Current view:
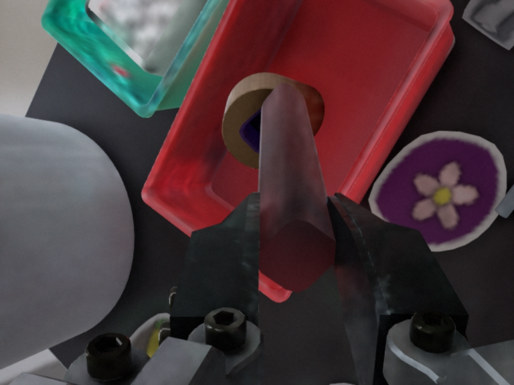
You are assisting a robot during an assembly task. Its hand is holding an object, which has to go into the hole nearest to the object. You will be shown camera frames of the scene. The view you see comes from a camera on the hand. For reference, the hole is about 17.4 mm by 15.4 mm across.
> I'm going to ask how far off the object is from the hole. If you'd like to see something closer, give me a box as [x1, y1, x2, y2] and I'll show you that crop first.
[190, 20, 350, 180]
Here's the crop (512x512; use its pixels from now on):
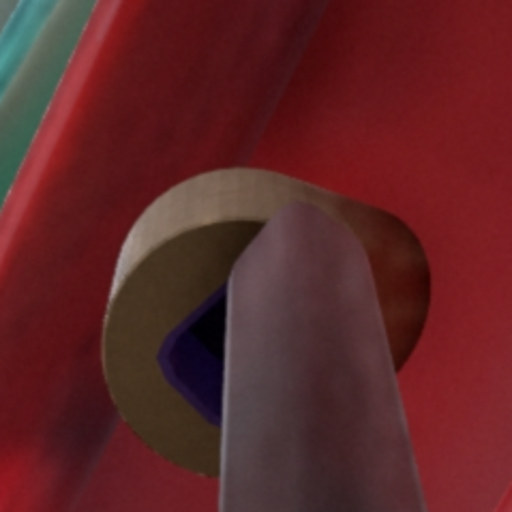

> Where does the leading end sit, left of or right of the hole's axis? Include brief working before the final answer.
Leading end at [298, 270], hole at [241, 354]
Gap along the axis ≈ 0.7 mm
Pushed straight in, it lands at [297, 269]
Its miss has a component of 59.6 px right
Scale that way ≈ 7.45 px/mm
Offset = 59.6 / 7.45 = 8.0 mm
Answer: Right

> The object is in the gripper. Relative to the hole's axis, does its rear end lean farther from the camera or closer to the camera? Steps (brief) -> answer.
If it were straight, the object would be seen about 17° from end-on
It's seen about 16° from end-on
Its rear end leans 17 - 16 = 1° closer to the camera, so its leading end points farther from the camera
Answer: Closer

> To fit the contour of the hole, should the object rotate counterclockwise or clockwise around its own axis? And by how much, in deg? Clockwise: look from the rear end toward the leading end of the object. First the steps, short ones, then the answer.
Across its leading end, its midline runs from [255, 237] to [339, 303]
Matched to the hole, that would run from [261, 231] to [334, 309]
So it's rolled about 8° counterclockwise
Answer: 8 degrees clockwise

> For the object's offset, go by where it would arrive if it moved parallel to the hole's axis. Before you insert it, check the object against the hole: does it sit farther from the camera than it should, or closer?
Closer

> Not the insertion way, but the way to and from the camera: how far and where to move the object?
11.7 mm farther from the camera

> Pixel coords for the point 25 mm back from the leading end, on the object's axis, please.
[303, 328]

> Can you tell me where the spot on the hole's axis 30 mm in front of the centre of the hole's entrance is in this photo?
[240, 440]
